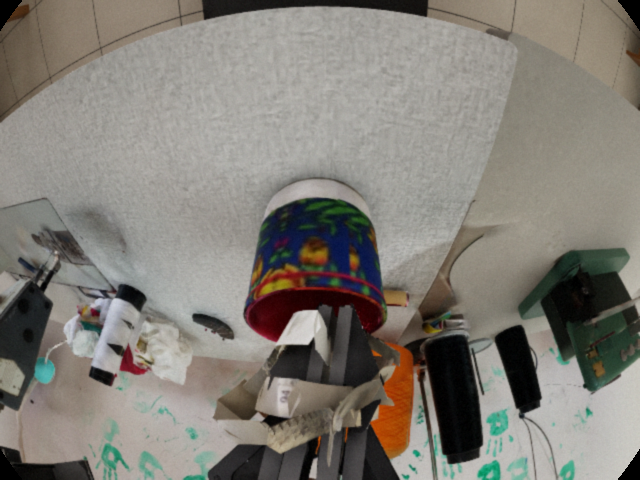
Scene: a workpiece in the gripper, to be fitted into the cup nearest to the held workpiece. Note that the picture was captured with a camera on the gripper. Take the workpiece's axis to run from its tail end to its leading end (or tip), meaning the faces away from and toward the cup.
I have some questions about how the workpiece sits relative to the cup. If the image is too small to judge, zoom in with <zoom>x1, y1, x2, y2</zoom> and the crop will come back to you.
<zoom>170, 130, 450, 410</zoom>
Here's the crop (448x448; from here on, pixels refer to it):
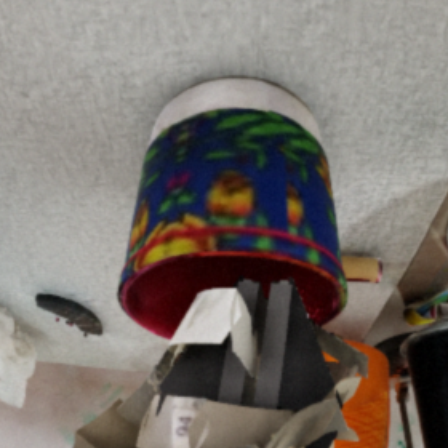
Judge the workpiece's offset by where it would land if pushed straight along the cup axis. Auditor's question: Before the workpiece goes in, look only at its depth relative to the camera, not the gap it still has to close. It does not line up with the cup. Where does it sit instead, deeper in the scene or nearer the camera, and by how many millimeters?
Nearer the camera, 13 mm
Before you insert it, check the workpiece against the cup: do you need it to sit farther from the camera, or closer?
Farther
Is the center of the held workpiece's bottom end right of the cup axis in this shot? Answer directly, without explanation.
Yes
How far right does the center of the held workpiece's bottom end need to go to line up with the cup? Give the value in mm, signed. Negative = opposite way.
-8
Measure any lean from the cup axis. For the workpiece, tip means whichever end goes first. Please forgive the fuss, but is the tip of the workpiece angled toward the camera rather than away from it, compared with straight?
Yes
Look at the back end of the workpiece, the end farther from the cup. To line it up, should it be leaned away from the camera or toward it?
Toward it
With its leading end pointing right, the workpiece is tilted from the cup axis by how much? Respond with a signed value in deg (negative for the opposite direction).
0
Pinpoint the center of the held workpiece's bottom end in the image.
(257,336)
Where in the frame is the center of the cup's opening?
(232,309)
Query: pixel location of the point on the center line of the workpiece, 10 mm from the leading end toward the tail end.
(257,367)
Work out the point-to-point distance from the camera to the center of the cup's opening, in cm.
15.1 cm
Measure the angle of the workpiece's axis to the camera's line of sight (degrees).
73 degrees
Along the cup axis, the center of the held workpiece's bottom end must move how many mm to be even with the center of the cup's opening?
16 mm
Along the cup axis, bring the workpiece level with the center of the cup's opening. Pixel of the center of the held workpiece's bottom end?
(256,291)
